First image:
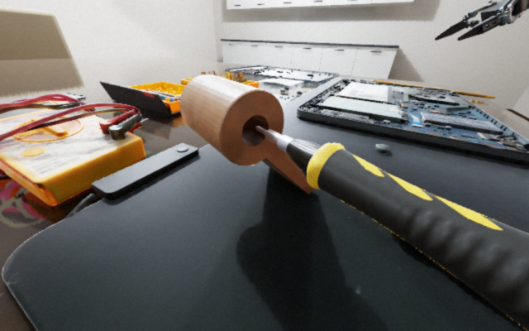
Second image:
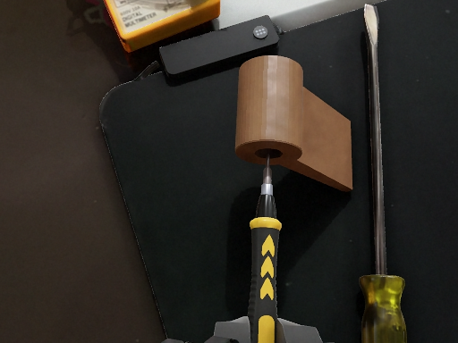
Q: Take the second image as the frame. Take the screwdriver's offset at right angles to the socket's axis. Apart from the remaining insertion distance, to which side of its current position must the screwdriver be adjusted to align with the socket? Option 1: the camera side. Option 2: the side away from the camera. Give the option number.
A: 2
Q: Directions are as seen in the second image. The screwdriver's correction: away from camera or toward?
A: Away from the camera.
